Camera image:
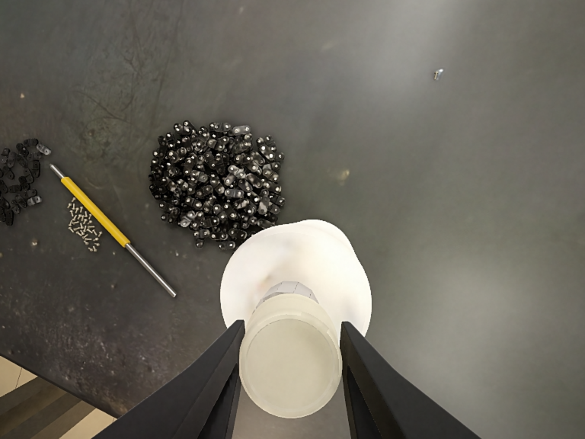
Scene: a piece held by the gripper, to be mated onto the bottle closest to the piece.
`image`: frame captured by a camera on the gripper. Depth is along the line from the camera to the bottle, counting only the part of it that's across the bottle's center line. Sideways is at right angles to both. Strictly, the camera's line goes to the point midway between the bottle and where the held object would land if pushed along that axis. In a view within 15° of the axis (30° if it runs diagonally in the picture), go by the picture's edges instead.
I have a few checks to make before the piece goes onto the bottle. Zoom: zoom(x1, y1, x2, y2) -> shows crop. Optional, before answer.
zoom(170, 250, 350, 430)
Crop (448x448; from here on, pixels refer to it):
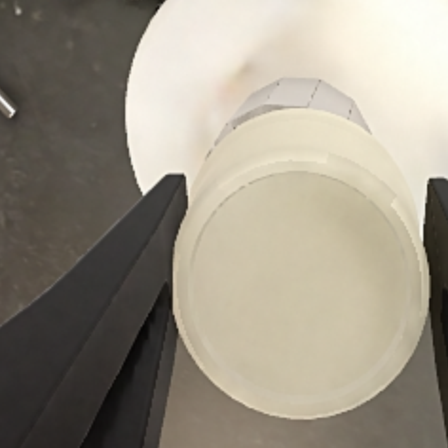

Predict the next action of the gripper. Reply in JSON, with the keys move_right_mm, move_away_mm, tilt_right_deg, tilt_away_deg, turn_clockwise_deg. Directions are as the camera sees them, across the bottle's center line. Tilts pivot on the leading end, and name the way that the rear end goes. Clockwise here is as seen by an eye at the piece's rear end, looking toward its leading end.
{"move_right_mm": -5.3, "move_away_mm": -0.5, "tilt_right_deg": -5, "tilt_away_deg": 9, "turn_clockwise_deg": 0}

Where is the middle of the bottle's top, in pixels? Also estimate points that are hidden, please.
(283, 187)

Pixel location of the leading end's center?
(301, 221)

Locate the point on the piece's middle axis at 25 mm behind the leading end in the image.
(298, 285)

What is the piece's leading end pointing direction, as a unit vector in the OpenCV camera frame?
[0.01, 0.09, 1.00]

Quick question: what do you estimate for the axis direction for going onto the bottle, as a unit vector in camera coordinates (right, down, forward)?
[0.15, -0.02, 0.99]

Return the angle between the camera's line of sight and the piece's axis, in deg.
19°

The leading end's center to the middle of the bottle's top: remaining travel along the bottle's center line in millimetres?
8.3 mm

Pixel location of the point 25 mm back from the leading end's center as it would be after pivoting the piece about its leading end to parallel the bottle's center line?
(274, 304)

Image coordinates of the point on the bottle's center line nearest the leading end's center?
(275, 206)

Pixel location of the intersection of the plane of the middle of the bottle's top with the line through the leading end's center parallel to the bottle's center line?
(308, 201)
